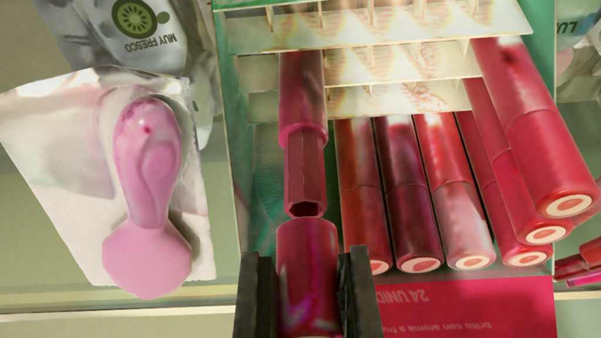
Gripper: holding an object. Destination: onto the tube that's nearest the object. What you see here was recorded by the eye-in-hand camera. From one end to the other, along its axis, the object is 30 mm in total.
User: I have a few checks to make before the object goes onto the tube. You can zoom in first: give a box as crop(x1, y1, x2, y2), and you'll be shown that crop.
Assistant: crop(220, 88, 470, 338)
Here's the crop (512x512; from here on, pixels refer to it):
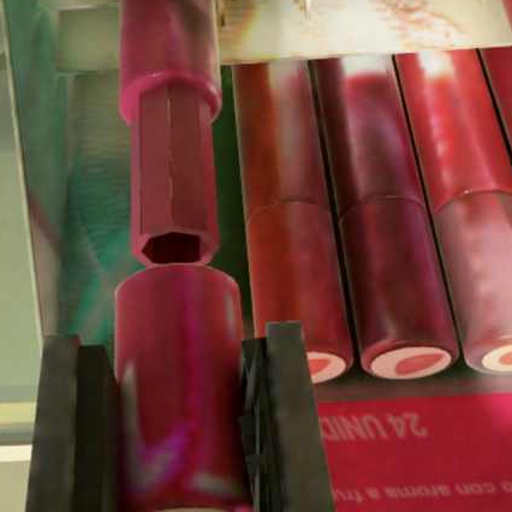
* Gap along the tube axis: 9 mm
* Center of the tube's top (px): (174, 250)

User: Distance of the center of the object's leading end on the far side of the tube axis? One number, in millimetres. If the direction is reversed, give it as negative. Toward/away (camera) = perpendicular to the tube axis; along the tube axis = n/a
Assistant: -3
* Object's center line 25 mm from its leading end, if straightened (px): (183, 478)

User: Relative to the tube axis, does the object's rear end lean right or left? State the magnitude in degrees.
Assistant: 0°
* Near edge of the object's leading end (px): (176, 261)
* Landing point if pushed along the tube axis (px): (175, 237)
